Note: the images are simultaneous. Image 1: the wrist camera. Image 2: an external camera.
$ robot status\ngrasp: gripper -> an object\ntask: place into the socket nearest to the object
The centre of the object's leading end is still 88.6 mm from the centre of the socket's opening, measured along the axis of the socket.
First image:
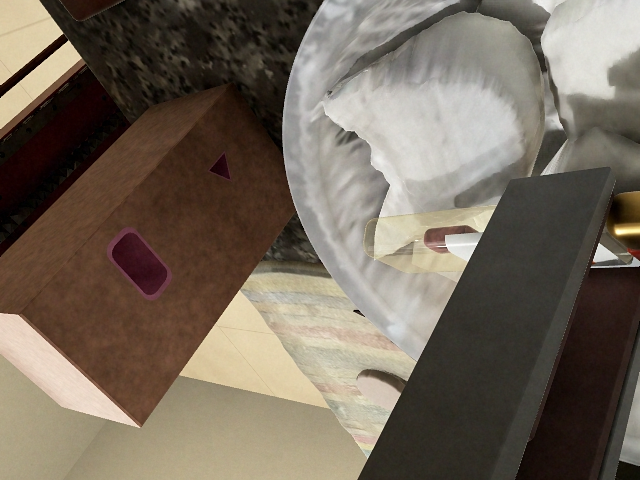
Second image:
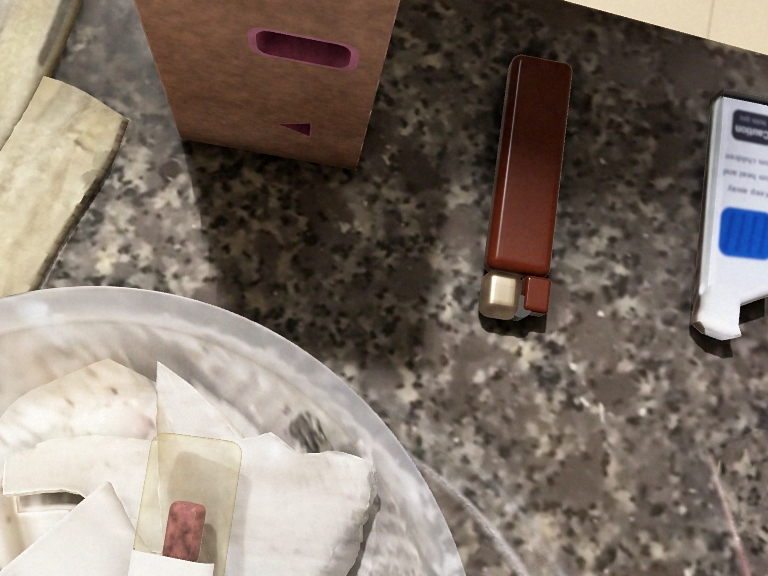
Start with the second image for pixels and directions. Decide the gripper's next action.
Roll the object 28 degrees clockwise, as seen from its rear end. Shift the object 7.2 mm right and 13.3 mm to the near side. Then push it straight in.

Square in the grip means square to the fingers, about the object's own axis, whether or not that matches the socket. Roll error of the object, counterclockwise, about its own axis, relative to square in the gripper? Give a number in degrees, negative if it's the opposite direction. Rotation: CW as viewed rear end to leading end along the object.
27
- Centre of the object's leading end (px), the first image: [384, 246]
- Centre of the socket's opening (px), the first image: [140, 264]
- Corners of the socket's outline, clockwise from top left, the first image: [130, 227], [170, 273], [150, 299], [107, 253]
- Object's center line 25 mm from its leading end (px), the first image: [469, 240]
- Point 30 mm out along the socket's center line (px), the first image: [196, 263]
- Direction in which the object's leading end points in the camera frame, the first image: [-0.72, 0.06, 0.69]
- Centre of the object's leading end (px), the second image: [198, 436]
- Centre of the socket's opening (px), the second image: [303, 49]
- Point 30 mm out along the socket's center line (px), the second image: [280, 174]
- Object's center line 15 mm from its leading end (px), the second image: [187, 506]
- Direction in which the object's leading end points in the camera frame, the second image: [0.12, -0.98, 0.18]
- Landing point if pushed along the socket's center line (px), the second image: [268, 67]
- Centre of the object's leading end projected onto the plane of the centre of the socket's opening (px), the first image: [178, 253]
